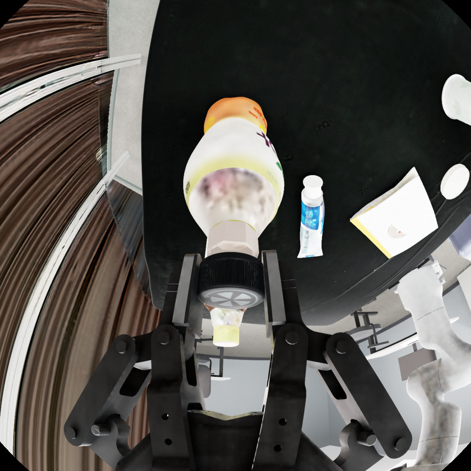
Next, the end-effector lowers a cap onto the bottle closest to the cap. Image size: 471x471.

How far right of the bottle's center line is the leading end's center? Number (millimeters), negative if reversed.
0

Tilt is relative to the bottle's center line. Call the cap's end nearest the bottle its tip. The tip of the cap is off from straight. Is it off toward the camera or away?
toward

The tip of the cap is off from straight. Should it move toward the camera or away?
away

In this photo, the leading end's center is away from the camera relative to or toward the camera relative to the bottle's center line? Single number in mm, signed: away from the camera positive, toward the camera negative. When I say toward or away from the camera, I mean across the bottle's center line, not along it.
6

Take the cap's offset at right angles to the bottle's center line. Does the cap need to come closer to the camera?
Yes.
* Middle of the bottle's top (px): (232, 257)
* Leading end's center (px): (231, 269)
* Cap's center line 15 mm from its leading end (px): (231, 297)
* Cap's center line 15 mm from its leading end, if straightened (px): (230, 296)
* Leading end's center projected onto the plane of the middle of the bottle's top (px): (231, 264)
